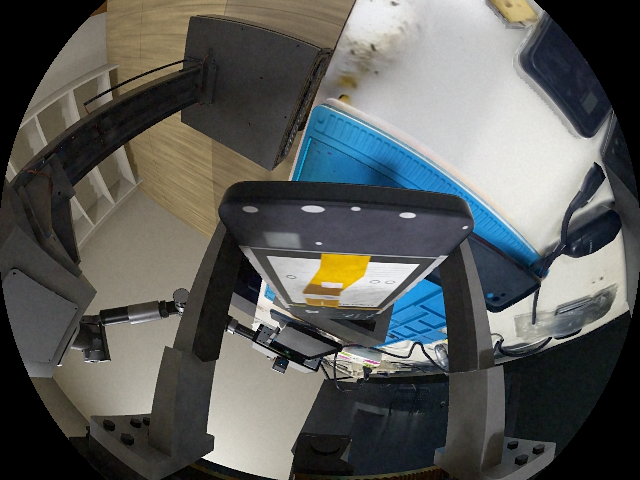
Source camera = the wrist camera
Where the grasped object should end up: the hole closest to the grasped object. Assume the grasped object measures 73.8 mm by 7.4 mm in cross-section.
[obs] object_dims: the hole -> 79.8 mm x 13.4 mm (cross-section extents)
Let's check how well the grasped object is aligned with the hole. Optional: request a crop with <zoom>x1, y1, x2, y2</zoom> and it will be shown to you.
<zoom>170, 110, 540, 480</zoom>
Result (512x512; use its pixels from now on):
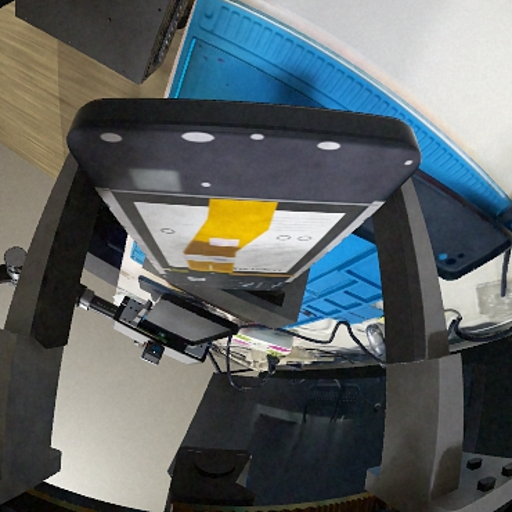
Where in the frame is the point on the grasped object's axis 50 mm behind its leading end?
(227, 266)
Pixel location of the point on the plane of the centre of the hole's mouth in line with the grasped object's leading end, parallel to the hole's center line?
(214, 290)
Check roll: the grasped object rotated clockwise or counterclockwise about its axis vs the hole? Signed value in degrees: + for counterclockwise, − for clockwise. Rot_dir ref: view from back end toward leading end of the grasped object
19
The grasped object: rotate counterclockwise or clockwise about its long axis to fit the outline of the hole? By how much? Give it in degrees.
clockwise, 19°
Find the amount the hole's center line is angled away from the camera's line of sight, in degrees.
27°
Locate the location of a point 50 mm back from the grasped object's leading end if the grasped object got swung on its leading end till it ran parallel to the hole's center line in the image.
(256, 259)
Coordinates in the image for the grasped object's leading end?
(224, 283)
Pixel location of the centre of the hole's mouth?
(239, 279)
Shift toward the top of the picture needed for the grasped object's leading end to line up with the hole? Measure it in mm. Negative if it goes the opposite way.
9.0
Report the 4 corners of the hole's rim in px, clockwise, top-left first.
(194, 249), (286, 292), (281, 307), (187, 264)
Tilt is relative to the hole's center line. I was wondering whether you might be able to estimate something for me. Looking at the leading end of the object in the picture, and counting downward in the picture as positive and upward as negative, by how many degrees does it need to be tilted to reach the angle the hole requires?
+5°
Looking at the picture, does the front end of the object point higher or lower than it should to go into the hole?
higher
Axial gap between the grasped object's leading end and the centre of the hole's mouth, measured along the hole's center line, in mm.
20.6 mm
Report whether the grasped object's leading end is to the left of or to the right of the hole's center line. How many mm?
left, 19.3 mm
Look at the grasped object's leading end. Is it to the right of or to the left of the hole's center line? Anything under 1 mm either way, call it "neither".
left
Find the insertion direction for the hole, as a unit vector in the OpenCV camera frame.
[-0.28, 0.53, 0.80]
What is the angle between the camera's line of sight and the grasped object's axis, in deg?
10°
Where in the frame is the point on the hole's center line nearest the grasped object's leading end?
(250, 272)
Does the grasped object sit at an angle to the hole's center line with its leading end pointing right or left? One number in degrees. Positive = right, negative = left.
17
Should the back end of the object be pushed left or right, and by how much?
Right, 17°
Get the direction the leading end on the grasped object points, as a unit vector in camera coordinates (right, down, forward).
[0.02, 0.49, 0.87]
